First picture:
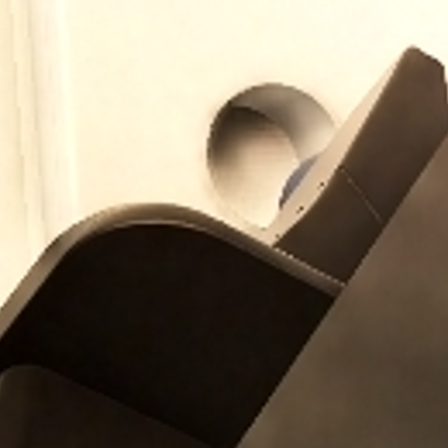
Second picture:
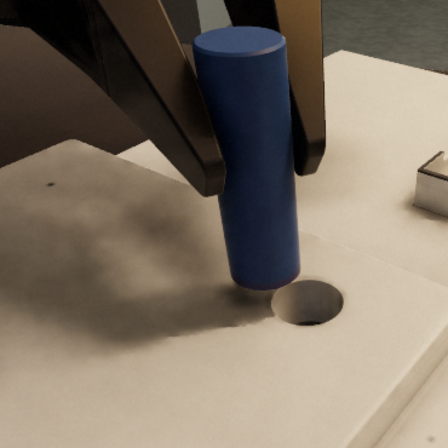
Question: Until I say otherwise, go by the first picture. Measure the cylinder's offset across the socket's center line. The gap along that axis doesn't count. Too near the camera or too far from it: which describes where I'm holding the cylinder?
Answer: Too far from it.
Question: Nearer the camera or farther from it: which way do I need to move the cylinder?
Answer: Nearer the camera.
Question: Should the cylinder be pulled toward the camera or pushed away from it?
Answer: pulled
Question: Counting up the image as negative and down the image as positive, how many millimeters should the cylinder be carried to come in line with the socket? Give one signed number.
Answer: -9.3 mm
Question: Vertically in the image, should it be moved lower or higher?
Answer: Higher
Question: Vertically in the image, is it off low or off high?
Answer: Low
